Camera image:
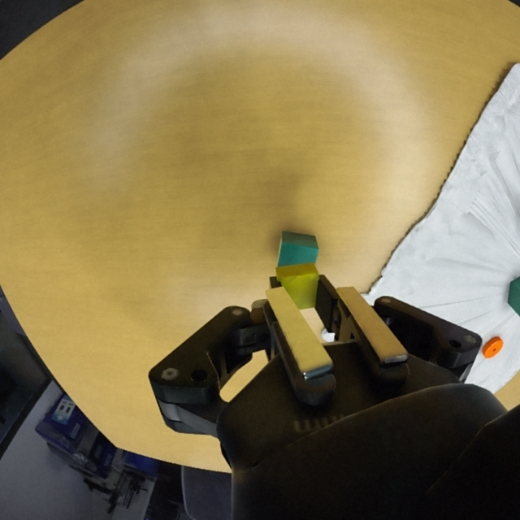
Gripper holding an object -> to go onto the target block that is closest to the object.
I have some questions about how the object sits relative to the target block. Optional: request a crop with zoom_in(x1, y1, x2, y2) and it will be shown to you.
zoom_in(240, 220, 340, 320)
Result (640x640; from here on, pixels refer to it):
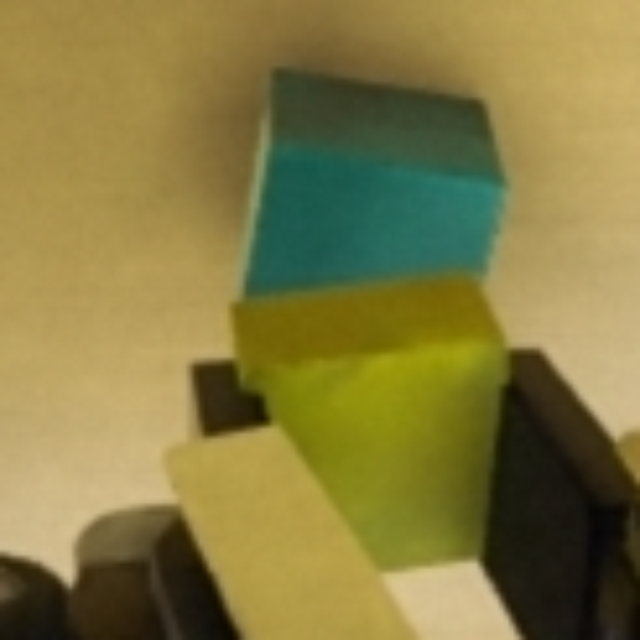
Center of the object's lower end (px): [359, 392]
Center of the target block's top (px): [369, 266]
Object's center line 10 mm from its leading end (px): [374, 442]
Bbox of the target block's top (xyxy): [232, 144, 510, 380]
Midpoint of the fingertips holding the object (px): [368, 443]
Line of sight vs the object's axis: 32°
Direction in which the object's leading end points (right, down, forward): [-0.04, -0.43, 0.90]
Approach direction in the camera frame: [0.09, -0.45, 0.89]
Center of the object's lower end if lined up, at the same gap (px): [378, 401]
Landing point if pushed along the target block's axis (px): [352, 259]
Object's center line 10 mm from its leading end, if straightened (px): [361, 445]
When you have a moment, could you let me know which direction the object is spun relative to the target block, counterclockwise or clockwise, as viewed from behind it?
Counterclockwise
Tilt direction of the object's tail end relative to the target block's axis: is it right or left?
Right
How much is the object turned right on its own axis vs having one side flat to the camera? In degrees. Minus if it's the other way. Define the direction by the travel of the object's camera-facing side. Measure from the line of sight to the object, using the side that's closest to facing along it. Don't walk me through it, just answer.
11
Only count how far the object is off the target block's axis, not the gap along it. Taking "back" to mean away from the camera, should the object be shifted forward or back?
back
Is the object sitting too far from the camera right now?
No
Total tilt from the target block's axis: 8°
